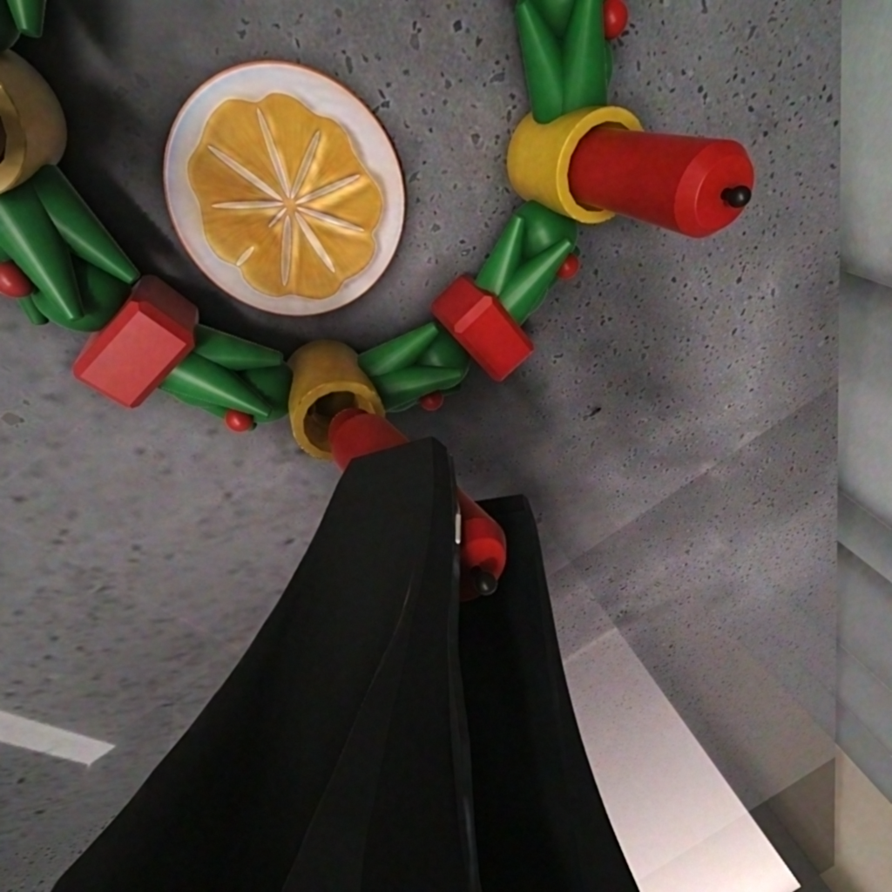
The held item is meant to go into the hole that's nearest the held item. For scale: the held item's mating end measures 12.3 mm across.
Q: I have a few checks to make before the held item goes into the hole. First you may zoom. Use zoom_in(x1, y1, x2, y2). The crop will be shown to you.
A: zoom_in(280, 350, 420, 490)
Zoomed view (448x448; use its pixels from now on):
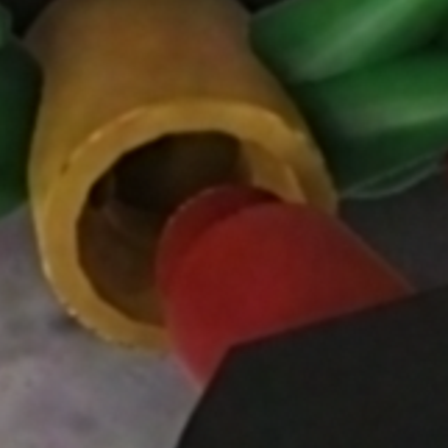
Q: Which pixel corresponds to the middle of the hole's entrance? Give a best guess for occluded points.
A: [194, 233]
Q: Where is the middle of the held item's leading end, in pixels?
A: [225, 250]
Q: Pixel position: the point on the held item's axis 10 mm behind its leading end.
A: [269, 300]
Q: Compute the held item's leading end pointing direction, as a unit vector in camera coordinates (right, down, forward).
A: [-0.47, -0.40, 0.78]
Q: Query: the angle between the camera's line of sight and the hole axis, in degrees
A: 32
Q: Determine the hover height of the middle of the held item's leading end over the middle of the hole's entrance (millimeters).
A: 3.9
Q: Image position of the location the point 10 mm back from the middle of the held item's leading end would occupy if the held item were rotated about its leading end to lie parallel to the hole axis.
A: [249, 318]
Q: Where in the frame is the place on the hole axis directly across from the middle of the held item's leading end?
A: [202, 257]
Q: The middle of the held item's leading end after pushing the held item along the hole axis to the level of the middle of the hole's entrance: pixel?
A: [216, 226]
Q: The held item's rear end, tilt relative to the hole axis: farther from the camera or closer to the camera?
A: closer
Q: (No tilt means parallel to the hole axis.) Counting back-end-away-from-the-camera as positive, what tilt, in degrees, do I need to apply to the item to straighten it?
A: 5 degrees
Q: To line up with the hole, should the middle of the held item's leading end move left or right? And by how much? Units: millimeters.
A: 1.9 mm left
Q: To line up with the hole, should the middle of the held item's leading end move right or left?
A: left
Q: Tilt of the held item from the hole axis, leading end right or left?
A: left
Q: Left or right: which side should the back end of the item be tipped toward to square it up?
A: Left
